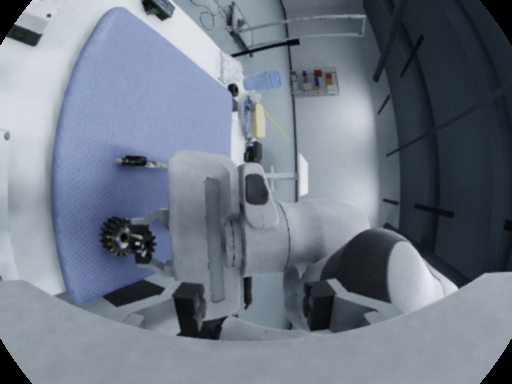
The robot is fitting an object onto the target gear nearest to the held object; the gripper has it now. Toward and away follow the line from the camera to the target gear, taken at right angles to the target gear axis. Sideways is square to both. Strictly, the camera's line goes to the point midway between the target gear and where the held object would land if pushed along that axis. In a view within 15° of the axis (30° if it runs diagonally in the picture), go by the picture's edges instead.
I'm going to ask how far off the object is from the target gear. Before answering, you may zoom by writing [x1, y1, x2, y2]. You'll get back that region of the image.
[80, 190, 180, 290]
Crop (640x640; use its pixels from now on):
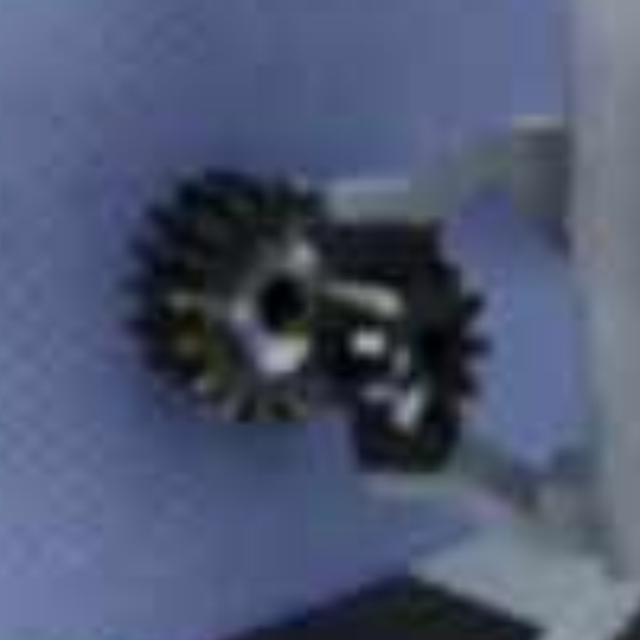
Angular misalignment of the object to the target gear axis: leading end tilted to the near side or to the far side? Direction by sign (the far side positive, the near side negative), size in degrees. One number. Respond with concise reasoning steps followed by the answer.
If it were straight, the object would be seen about 37° from end-on
It's seen about 41° from end-on
Its rear end leans 41 - 37 = 4° to the far side, so its leading end points to the near side
Answer: -4
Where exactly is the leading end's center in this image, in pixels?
[344, 327]
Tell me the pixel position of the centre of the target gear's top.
[285, 306]
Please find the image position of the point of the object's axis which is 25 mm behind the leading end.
[434, 347]
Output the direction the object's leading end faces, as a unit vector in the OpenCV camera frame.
[-0.96, 0.01, 0.27]
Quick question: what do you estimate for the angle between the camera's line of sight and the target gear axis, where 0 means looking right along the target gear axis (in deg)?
35 degrees
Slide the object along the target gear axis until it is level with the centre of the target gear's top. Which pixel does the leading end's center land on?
[278, 308]
